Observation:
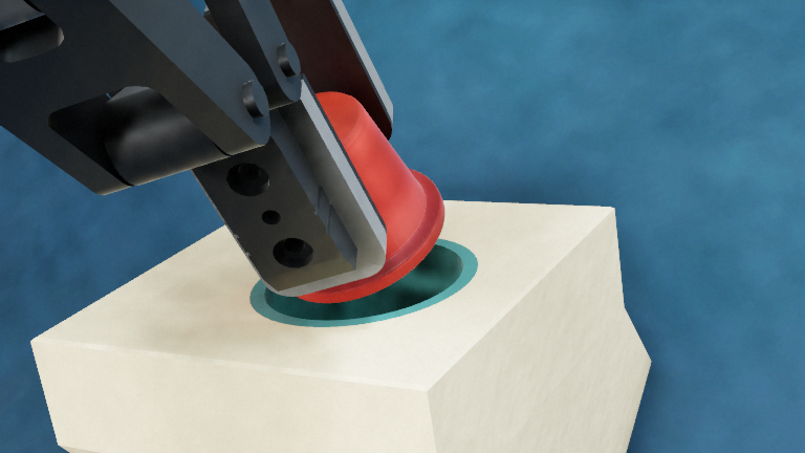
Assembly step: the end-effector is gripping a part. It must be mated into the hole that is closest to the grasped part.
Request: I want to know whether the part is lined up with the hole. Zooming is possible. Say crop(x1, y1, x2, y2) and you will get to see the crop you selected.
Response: crop(130, 63, 520, 453)
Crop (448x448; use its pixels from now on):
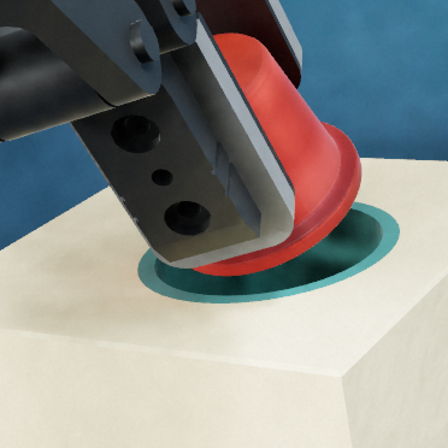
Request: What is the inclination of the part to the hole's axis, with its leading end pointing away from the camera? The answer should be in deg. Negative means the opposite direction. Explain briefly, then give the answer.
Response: If it were straight, the part would be seen about 71° from end-on
It's seen about 53° from end-on
Its back end leans 71 - 53 = 18° toward the camera, so its leading end points away from the camera
So: 18
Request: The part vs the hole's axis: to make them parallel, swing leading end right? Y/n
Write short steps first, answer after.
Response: Leading end at [264, 199]
10 mm back along its center line: [240, 154]
If it were straight, that would be at [254, 141]
The difference has a component of 16.0 px left
At about 6.33 px/mm, that's 16.0 / 6.33 = 2.5 mm
Its back end leans asin(2.5 / 10) = 14° that way, so its leading end points right
So: no
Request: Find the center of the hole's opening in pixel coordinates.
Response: [268, 246]
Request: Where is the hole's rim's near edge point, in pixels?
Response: [275, 291]
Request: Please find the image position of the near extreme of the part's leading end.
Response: [284, 263]
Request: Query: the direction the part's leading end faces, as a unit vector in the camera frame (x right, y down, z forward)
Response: [0.36, 0.71, 0.60]
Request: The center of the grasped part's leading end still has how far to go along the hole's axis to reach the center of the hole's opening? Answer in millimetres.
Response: 8.2 mm
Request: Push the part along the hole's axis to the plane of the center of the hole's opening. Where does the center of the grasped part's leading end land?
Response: [272, 246]
